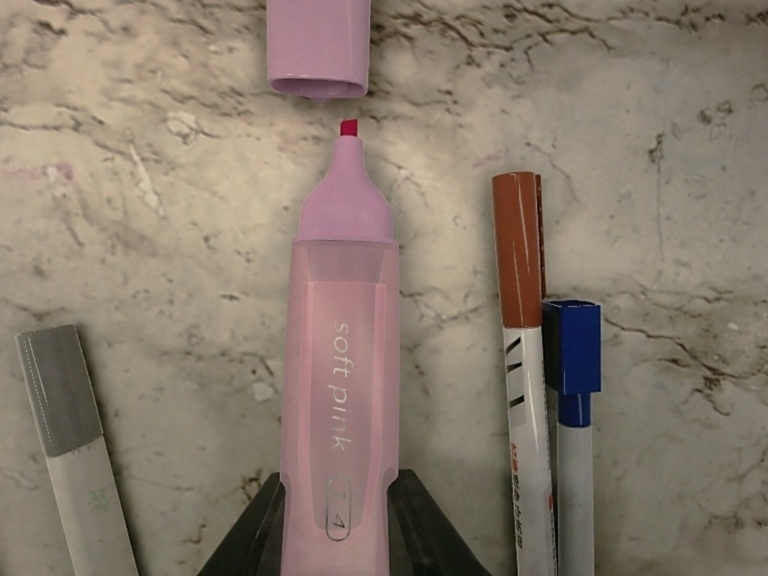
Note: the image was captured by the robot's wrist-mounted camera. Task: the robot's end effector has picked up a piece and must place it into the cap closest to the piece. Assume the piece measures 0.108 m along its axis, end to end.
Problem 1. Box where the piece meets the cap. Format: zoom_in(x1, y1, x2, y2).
zoom_in(190, 40, 460, 310)
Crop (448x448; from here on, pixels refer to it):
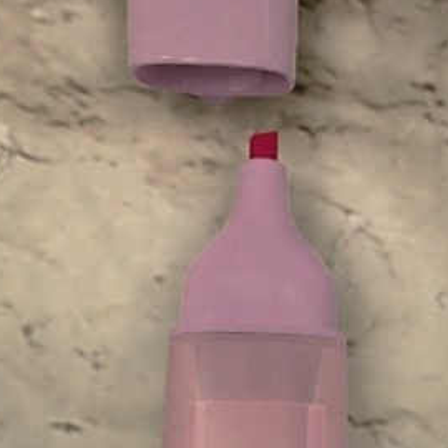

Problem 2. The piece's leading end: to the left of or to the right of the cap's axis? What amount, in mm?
Right, 7.4 mm

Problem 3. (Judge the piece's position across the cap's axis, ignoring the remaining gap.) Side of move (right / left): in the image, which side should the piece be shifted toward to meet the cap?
Left

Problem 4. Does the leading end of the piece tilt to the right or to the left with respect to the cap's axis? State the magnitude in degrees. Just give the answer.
Right, 1°

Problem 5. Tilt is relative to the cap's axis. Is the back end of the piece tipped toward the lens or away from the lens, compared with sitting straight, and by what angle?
Toward the lens, 12°

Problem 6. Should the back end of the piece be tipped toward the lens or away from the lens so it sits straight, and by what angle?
Away from the lens, 12°
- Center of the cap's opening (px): (213, 80)
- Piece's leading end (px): (264, 130)
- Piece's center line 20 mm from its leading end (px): (260, 264)
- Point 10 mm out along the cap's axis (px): (213, 150)
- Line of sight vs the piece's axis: 64°

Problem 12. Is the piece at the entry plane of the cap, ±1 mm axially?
No
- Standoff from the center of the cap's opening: 7.2 mm
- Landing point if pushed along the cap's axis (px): (265, 78)
